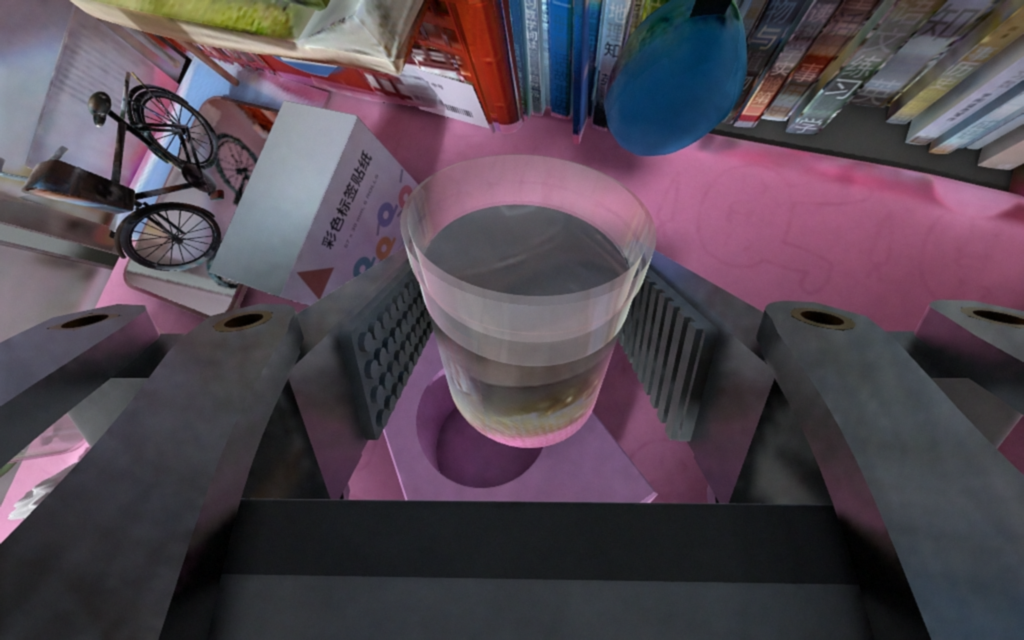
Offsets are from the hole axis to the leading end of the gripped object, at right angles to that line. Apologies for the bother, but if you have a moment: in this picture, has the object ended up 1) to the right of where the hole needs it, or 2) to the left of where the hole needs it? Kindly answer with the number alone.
1

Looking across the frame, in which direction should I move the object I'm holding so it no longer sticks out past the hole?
To the left.

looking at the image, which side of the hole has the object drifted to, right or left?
right

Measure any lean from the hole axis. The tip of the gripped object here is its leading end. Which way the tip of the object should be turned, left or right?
It should be turned to the right.

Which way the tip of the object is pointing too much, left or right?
It points too much to the left.
